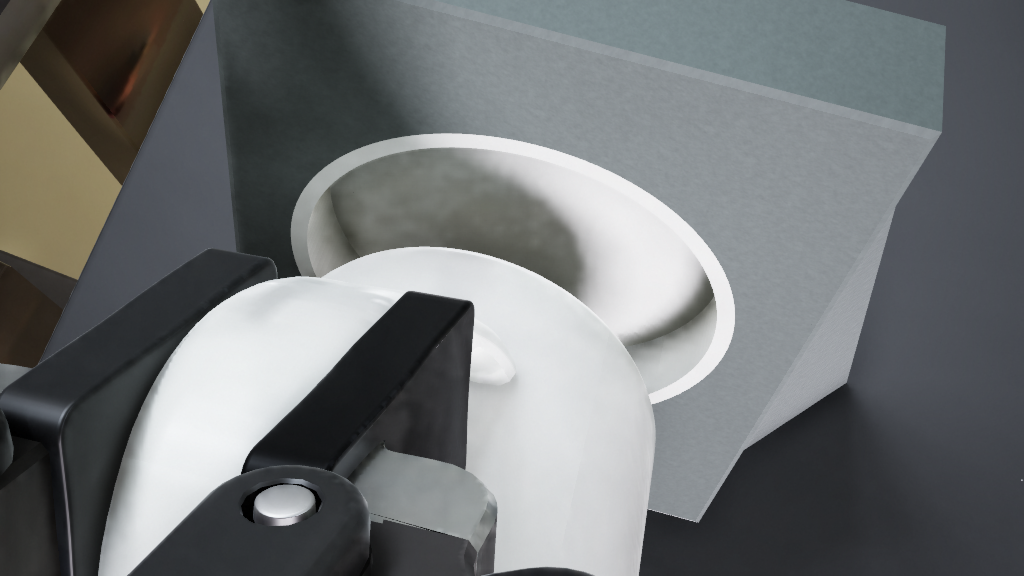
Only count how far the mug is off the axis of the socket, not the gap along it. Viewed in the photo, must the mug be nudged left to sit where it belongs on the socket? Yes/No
No

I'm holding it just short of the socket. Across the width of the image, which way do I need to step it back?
To the right.

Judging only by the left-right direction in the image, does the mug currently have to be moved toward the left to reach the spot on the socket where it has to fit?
No

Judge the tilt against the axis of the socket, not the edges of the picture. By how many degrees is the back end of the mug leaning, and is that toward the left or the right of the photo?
4°, toward the left.

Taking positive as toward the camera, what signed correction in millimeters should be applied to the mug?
+15.9 mm

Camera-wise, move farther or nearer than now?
Nearer

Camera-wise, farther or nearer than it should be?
Farther

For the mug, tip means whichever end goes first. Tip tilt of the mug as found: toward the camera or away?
As found, the tip is tilted 17° away from the camera.

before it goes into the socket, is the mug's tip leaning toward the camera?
no

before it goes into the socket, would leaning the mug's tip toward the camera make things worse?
no
